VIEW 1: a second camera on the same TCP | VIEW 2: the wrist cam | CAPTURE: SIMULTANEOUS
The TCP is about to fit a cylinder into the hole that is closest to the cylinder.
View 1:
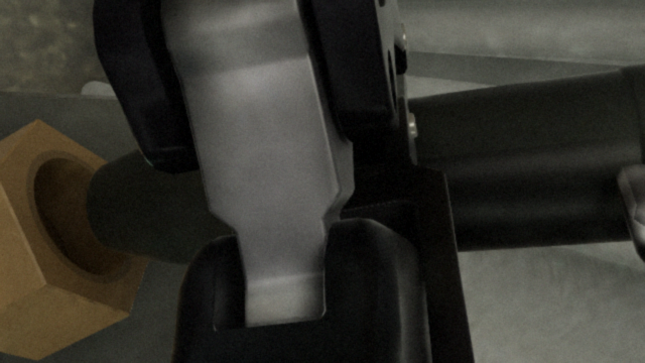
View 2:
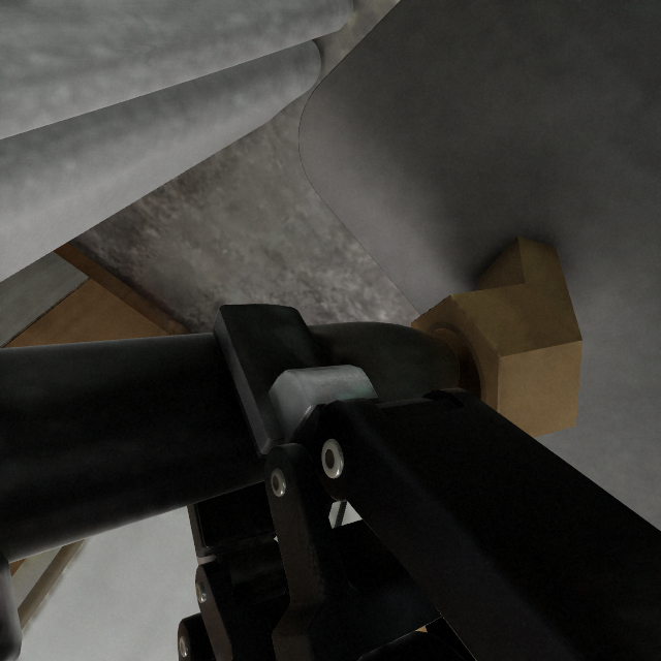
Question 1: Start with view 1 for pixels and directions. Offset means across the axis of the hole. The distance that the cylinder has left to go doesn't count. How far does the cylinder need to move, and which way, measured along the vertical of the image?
1 mm toward the top

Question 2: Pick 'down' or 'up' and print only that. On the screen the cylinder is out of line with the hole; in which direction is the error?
down

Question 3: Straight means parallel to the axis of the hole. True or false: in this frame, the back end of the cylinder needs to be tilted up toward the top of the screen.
True

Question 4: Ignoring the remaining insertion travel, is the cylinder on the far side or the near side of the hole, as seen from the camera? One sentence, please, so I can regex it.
It is on the far side.

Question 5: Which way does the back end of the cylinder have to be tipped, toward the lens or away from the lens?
Away from the lens

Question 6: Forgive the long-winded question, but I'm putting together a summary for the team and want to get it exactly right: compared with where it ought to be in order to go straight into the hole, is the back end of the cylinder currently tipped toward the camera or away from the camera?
Toward
